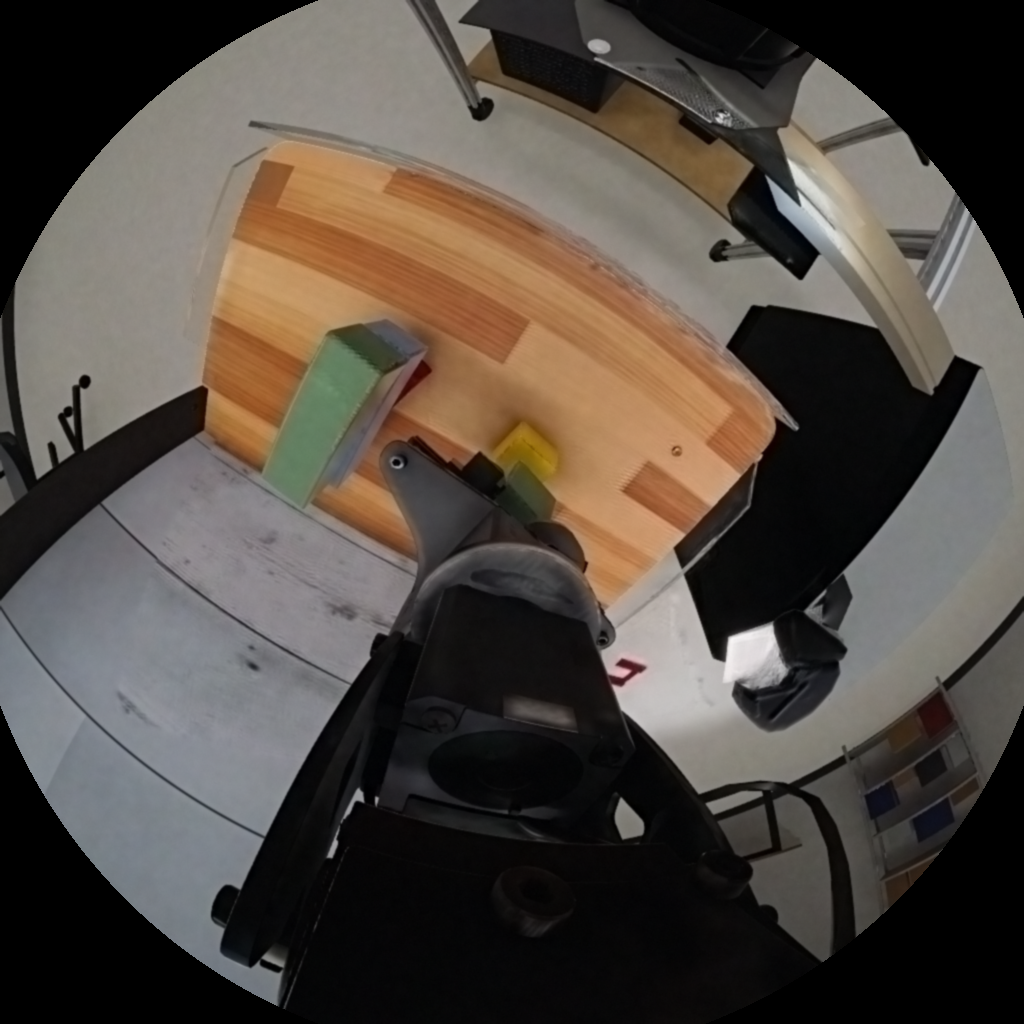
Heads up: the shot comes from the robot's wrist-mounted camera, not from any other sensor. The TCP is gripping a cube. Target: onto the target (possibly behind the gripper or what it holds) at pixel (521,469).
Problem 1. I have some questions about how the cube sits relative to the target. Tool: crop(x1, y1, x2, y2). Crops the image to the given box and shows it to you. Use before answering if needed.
crop(430, 390, 590, 550)
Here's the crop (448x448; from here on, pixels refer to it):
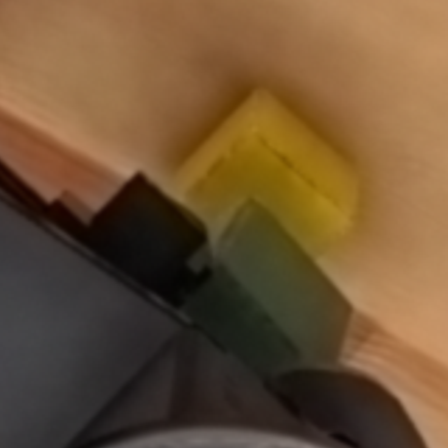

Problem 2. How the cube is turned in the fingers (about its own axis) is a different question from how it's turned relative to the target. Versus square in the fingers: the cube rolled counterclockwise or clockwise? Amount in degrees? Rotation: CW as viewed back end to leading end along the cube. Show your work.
Across its leading end, its midline runs from (193, 235) to (297, 351)
Square in the fingers, that would run from (188, 239) to (302, 347)
So it's rolled about 5° clockwise
So: clockwise, 5 deg

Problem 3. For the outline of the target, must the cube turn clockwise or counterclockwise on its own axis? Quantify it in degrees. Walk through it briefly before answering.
Across its leading end, its midline runs from (193, 235) to (297, 351)
Matched to the target, that would run from (188, 239) to (302, 347)
So it's rolled about 5° clockwise
So: counterclockwise, 5 deg

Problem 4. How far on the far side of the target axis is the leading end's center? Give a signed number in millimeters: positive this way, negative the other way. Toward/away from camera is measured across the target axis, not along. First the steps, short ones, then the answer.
Leading end at (246, 294), target at (256, 222)
Gap along the axis ≈ 29.4 mm
Pushed straight on, it lands at (258, 221)
Its miss has a component of 1.2 px toward the camera
Scale that way ≈ 4.39 px/mm
Offset = 1.2 / 4.39 = 0.3 mm
So: -0.3

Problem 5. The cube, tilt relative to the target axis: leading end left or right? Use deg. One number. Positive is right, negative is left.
9

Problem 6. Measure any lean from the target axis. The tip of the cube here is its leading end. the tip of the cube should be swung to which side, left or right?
left

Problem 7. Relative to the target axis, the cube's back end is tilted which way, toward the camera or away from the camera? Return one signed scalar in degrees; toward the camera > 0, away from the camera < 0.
2
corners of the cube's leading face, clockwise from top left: (137, 279), (253, 187), (360, 309), (239, 389)
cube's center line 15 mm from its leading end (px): (225, 334)
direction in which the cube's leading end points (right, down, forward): [0.24, -0.49, 0.84]
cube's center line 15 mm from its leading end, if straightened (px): (238, 339)
